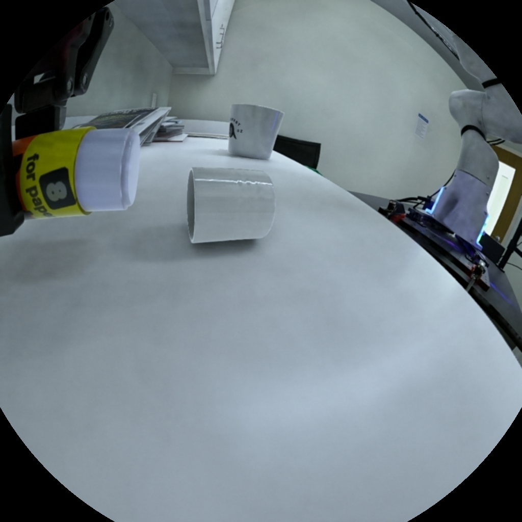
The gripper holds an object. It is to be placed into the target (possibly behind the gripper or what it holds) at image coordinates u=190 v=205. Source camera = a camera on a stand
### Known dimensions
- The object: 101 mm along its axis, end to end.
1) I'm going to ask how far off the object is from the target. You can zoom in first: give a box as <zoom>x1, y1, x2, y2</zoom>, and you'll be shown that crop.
<zoom>20, 30, 330, 340</zoom>
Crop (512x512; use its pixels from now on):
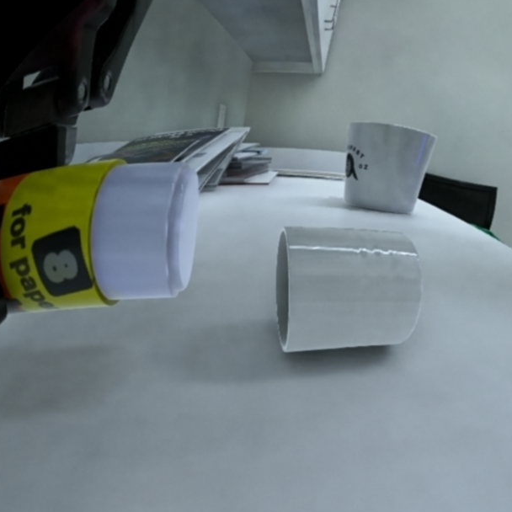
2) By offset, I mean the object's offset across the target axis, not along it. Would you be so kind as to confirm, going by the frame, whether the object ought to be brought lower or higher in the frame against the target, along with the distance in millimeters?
Lower, 14 mm
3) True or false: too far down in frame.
False
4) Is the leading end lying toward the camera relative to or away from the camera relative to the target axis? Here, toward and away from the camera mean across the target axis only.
toward
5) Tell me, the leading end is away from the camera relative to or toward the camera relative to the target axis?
toward
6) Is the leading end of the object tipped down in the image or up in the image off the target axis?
down
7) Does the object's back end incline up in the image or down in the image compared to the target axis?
up
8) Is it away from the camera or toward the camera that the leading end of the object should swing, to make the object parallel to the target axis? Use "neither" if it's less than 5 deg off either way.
neither
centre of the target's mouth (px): (281, 289)
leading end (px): (189, 229)
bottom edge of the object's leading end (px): (185, 290)
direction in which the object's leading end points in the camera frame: [0.89, -0.03, 0.46]
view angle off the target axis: 84 deg
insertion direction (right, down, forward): [0.90, -0.10, 0.42]
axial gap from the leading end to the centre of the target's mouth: 20 mm
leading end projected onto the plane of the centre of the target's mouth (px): (287, 225)
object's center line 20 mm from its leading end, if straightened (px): (99, 241)
